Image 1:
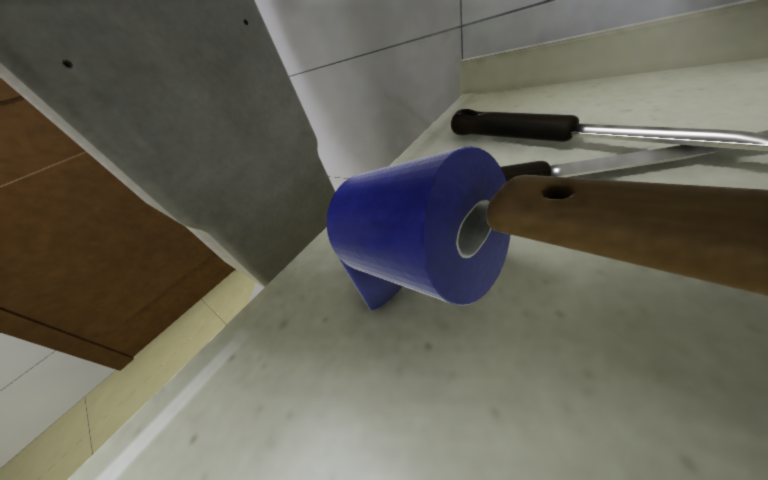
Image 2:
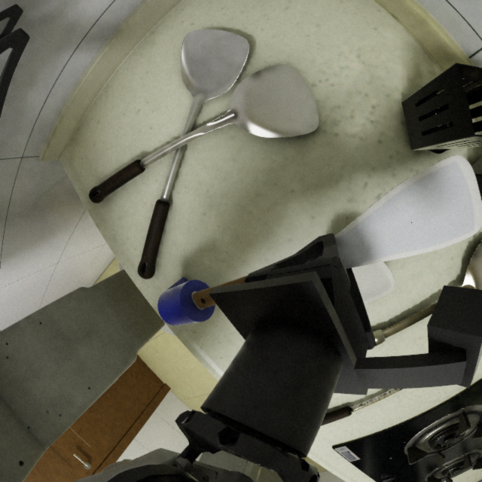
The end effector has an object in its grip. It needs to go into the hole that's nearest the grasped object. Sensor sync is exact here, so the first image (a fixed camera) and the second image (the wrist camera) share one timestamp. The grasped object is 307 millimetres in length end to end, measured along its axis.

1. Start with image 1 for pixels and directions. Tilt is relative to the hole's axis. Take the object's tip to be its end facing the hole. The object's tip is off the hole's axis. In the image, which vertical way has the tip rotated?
Up
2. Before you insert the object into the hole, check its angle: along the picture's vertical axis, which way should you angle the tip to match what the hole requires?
Down
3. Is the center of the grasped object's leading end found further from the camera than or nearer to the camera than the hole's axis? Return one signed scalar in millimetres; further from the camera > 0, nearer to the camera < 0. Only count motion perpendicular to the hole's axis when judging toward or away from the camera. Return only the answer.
-3
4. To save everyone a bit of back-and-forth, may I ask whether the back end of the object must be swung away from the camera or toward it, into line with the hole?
Toward
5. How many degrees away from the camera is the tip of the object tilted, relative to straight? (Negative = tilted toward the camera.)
-3.9°
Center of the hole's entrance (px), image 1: (476, 228)
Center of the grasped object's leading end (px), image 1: (495, 200)
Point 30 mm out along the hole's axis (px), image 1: (598, 234)
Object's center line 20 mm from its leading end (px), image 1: (581, 212)
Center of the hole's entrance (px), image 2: (198, 300)
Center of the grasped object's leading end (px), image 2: (196, 301)
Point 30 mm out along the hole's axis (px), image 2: (213, 296)
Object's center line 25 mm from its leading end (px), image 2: (212, 296)
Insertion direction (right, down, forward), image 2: [-0.69, 0.35, 0.63]
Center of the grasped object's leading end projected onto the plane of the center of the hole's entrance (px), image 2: (192, 302)
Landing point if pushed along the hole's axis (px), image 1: (473, 201)
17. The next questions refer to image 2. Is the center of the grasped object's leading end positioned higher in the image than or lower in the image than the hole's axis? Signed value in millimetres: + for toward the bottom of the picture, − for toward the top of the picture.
0
